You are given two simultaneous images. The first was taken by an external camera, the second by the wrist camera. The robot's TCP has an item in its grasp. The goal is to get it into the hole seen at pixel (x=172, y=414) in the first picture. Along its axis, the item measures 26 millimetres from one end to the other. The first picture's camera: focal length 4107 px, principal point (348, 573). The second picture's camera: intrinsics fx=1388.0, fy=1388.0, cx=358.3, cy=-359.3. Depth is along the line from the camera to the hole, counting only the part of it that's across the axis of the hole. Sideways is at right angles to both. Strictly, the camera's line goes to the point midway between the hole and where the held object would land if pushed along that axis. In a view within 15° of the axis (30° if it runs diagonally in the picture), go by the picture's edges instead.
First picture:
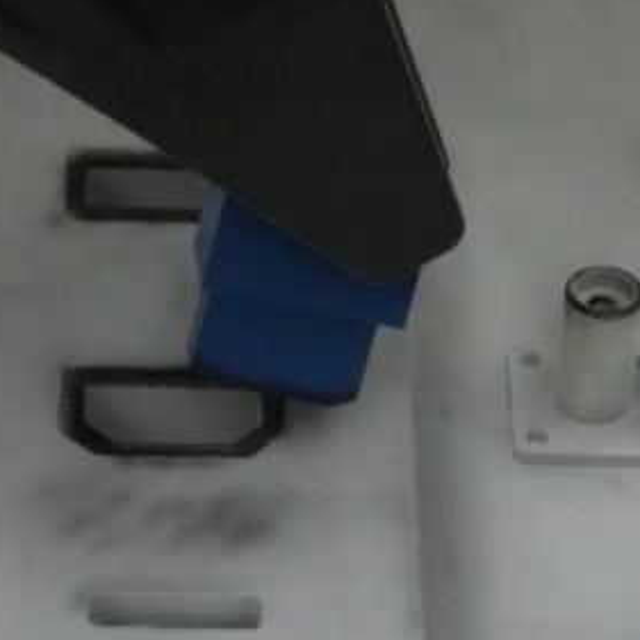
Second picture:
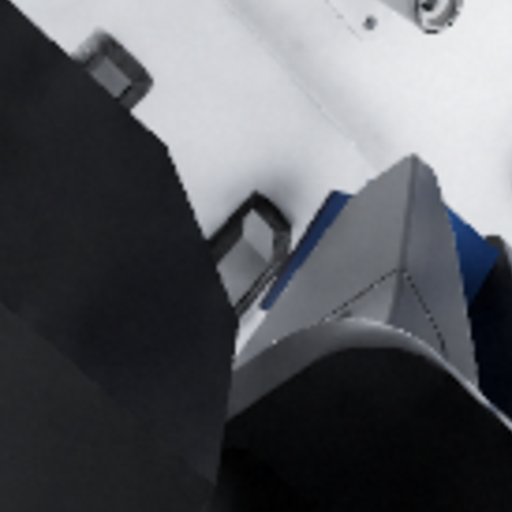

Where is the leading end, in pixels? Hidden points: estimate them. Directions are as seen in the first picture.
(272, 379)

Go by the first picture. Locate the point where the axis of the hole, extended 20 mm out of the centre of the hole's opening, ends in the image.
(177, 266)

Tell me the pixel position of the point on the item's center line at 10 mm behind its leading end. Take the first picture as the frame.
(296, 290)

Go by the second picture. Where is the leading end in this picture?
(317, 265)

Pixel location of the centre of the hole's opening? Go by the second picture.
(224, 282)

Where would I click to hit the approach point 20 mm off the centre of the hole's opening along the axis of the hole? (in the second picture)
(300, 370)

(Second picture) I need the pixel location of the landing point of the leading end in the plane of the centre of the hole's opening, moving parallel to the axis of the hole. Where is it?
(287, 235)

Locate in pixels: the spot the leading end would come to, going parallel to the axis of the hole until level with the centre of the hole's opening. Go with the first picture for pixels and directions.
(269, 436)

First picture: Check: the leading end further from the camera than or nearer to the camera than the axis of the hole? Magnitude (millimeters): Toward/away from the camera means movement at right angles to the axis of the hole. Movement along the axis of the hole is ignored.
nearer, 2.8 mm

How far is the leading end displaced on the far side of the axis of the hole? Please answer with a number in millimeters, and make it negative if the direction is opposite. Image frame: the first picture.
-2.8

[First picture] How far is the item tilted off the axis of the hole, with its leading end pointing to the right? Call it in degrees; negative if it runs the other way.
-12

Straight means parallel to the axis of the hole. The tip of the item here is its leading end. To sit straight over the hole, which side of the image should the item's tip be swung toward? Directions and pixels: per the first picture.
Right

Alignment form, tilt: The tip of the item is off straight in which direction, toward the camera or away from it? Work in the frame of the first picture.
The tip is off straight by 19° toward the camera.

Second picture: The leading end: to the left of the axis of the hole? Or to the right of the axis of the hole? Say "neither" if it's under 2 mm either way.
right
